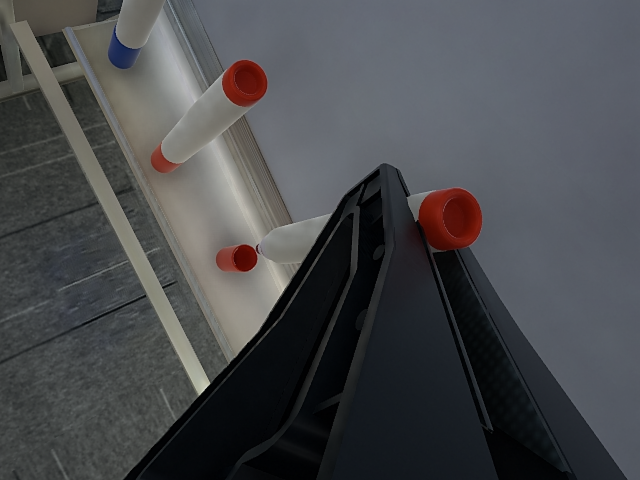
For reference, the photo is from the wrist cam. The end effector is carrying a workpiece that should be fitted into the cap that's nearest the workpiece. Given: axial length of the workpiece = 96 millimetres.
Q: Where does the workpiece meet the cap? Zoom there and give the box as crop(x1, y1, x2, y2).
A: crop(190, 180, 310, 300)
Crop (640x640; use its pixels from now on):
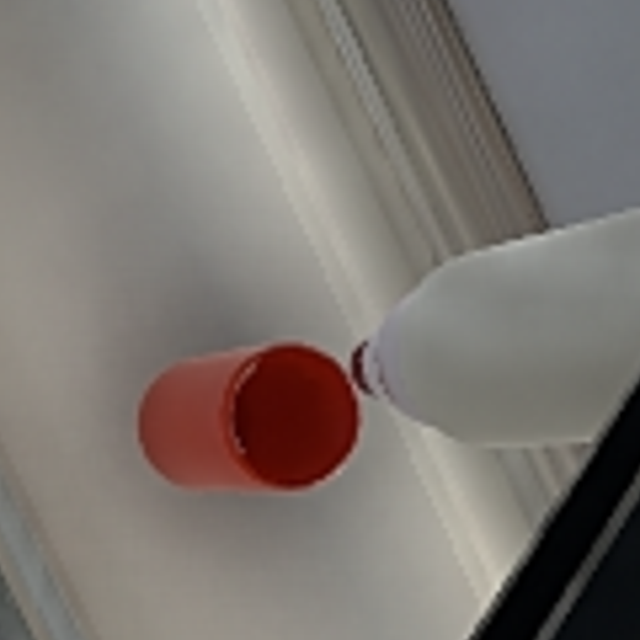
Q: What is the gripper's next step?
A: Move the workpiece 3 mm down in the image and 6 mm away from the camera. Then slide it straight in.
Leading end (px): (362, 369)
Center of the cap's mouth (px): (292, 416)
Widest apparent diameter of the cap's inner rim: 124 px
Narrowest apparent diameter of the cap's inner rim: 118 px
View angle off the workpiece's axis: 20°
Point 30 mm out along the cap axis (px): (448, 406)
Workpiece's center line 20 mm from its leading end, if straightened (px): (487, 356)
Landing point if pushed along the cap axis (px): (215, 385)
